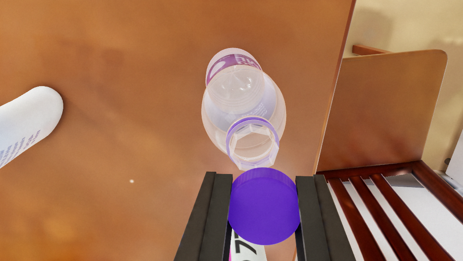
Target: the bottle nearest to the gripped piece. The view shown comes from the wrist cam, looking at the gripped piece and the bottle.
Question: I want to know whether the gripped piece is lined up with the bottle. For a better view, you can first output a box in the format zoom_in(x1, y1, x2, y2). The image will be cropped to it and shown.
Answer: zoom_in(160, 71, 350, 261)
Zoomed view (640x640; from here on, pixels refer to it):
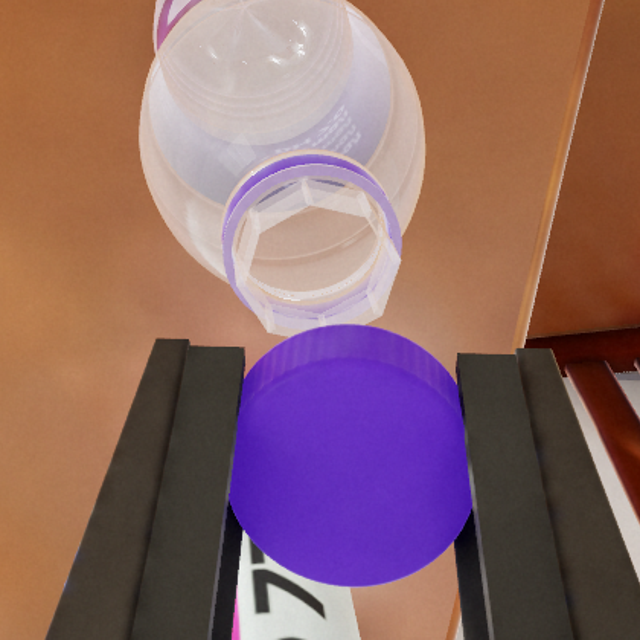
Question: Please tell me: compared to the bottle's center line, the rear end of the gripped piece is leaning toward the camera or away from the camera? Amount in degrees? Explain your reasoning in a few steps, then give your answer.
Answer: Leading end at (348, 435)
10 mm back along its center line: (348, 473)
If it were straight, that would be at (360, 482)
The difference has a component of 11.1 px toward the camera
At about 6.43 px/mm, that's 11.1 / 6.43 = 1.7 mm
Its rear end leans asin(1.7 / 10) = 10° that way, so its leading end points away from the camera
So: toward, 10°
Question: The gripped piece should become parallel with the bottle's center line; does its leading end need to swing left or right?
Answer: left
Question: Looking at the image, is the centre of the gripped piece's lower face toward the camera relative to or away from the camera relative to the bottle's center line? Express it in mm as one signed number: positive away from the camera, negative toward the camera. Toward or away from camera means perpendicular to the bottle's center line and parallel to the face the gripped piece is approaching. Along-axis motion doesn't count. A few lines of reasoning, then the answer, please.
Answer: Leading end at (348, 435), bottle at (318, 273)
Gap along the axis ≈ 34.1 mm
Pushed straight on, it lands at (317, 314)
Its miss has a component of 40.1 px away from the camera
Scale that way ≈ 5.31 px/mm
Offset = 40.1 / 5.31 = 7.6 mm
So: 7.6
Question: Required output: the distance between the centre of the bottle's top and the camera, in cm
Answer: 16.5 cm
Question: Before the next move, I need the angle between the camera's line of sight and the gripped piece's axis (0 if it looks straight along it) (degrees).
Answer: 27°
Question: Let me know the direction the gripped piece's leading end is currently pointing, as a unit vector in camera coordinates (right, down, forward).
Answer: [0.10, -0.24, 0.96]
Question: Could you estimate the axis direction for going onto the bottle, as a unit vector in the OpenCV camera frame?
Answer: [-0.05, -0.38, 0.93]
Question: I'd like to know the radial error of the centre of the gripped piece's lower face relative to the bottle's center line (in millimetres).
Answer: 7.8 mm
